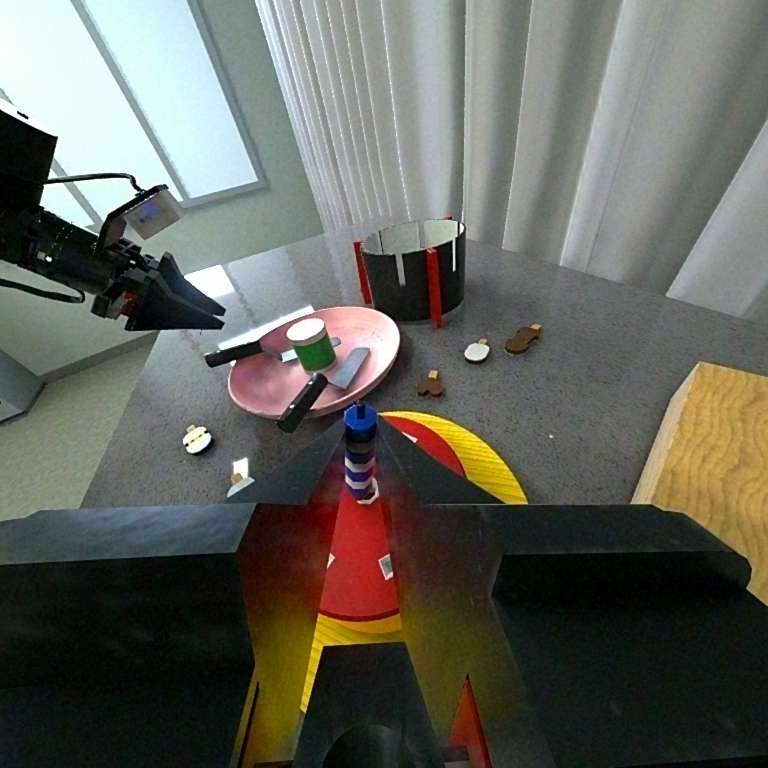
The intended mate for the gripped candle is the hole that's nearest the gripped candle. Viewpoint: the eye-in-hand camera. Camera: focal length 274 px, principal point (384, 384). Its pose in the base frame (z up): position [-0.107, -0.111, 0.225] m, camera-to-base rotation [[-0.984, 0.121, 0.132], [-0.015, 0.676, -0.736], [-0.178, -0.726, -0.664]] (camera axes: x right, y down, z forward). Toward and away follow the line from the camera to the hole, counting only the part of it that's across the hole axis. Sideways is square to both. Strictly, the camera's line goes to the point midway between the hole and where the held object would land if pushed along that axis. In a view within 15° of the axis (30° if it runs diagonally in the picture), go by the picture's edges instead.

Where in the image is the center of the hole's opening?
(366, 490)

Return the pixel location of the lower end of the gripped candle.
(358, 495)

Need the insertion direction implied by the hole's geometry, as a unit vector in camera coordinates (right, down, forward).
[0.18, 0.73, 0.66]

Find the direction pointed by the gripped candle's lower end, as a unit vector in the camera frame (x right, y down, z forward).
[-0.07, 0.74, 0.67]

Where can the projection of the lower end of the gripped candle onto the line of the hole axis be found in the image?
(365, 488)

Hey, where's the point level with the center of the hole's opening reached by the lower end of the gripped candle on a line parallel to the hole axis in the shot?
(359, 497)

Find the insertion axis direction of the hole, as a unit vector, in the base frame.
[0.00, 0.00, -1.00]

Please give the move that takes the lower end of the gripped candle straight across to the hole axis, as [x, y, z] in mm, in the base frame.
[-3.5, -3.5, 0.0]

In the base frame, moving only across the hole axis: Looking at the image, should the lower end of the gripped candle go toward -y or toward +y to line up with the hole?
-y

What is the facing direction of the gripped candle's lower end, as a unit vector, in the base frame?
[0.25, 0.01, -0.97]

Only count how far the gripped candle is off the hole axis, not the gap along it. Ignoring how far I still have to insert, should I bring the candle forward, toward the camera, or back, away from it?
I should bring it back.

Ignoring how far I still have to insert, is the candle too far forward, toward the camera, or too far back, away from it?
It's too far forward.

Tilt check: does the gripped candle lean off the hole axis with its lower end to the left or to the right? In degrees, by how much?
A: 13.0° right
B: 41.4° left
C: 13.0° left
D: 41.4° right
C

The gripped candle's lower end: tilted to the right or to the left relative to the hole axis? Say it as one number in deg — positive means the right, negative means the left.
-13.0

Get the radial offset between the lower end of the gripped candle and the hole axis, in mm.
4.9 mm

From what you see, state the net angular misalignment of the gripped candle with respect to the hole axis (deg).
14.5°
